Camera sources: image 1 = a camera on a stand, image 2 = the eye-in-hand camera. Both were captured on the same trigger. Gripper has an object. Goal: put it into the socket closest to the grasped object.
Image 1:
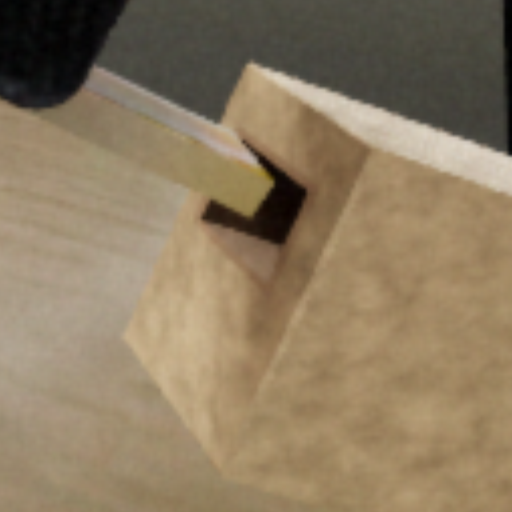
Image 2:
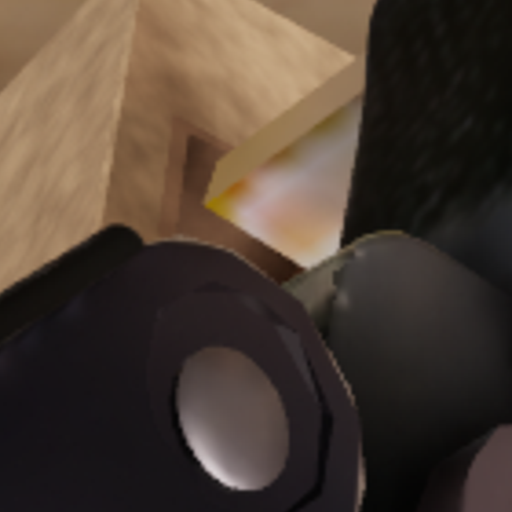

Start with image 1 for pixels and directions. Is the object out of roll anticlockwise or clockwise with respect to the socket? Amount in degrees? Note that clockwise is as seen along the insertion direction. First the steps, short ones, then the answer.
Across its leading end, its midline runs from [235, 193] to [259, 158]
Matched to the socket, that would run from [236, 194] to [258, 156]
So it's rolled about 9° clockwise
Answer: Clockwise, 9°
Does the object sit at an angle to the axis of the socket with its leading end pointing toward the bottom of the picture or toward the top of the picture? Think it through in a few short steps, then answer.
Leading end at [247, 175]
10 mm back along its center line: [158, 133]
If it were straight, that would be at [155, 144]
The difference has a component of 10.7 px toward the top of the picture
At about 10.37 px/mm, that's 10.7 / 10.37 = 1.0 mm
Its rear end leans asin(1.0 / 10) = 6° that way, so its leading end points toward the bottom of the picture
Answer: Down
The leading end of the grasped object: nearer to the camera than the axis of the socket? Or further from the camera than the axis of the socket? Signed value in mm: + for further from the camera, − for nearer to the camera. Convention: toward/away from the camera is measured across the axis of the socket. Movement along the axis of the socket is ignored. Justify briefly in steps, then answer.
Image 1: leading end at [247, 175], socket at [251, 206]
Image 2: leading end at [261, 220], socket at [269, 227]
Let g be the gap along the axis, d the offset away from image 1's camera, and s the offset downward in image 1
s ≈ -2.7 mm
In image 1 it looks 1.2 mm out along the axis: 0.86 g + 0.52 d + 0.01 s = 1.2
In image 2 it looks -0.7 mm across the axis (down is positive): 0.71 d - 0.71 s = -0.7
Solving: g = 3.7 mm, d = -3.7 mm
Answer: -3.7
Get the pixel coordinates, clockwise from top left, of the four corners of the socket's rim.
[238, 135], [309, 191], [266, 283], [200, 218]
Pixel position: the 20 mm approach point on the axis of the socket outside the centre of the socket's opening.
[72, 144]
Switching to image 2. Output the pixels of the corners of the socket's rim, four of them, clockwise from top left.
[188, 132], [354, 218], [351, 325], [175, 238]
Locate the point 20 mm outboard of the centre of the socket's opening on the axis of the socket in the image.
[441, 72]
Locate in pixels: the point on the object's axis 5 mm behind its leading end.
[305, 189]
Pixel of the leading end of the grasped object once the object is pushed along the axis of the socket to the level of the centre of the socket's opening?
[231, 248]
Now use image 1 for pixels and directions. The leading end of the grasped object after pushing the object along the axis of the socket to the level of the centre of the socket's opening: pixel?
[280, 187]
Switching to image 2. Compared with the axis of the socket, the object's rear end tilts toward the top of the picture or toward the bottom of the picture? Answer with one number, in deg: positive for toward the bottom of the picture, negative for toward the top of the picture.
5
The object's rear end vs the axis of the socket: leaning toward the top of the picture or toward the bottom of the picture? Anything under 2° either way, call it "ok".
Down
